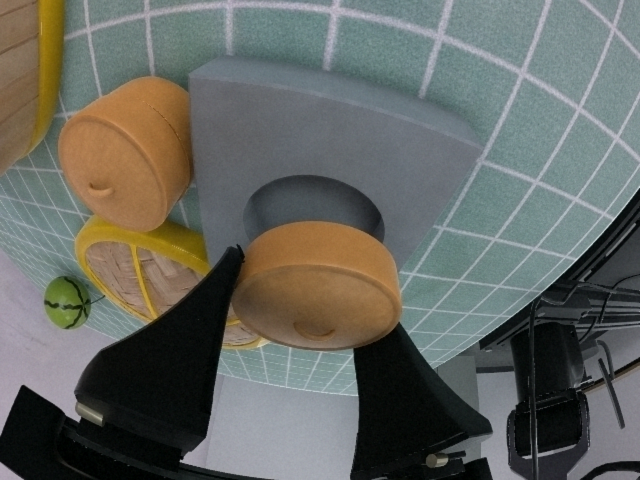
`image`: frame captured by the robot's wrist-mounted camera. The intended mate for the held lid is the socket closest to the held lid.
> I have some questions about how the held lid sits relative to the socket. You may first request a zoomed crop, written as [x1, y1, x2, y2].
[190, 130, 450, 390]
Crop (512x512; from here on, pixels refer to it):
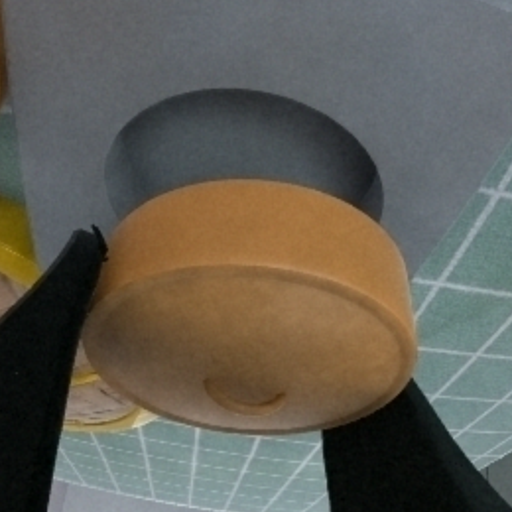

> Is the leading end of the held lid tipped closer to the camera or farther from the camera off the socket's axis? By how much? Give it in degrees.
4° farther

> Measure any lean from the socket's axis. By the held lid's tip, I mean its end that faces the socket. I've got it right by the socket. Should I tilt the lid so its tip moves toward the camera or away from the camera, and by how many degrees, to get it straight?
Tip toward the camera, 4°

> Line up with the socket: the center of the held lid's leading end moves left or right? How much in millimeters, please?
5.4 mm left

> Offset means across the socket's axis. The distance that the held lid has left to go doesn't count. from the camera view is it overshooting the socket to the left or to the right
to the right

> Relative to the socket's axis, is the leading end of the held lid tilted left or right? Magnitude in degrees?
2° left

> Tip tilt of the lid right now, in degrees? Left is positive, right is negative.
+2°

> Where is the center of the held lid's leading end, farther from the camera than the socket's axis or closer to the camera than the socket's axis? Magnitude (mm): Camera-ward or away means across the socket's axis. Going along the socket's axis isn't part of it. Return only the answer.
2.5 mm farther
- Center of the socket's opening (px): (240, 204)
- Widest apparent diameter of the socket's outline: 281 px
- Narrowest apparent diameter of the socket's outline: 193 px
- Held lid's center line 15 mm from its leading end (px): (248, 359)
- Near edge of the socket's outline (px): (255, 90)
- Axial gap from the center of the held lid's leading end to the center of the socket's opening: 21.5 mm
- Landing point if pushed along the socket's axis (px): (263, 215)
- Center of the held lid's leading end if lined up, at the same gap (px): (227, 284)
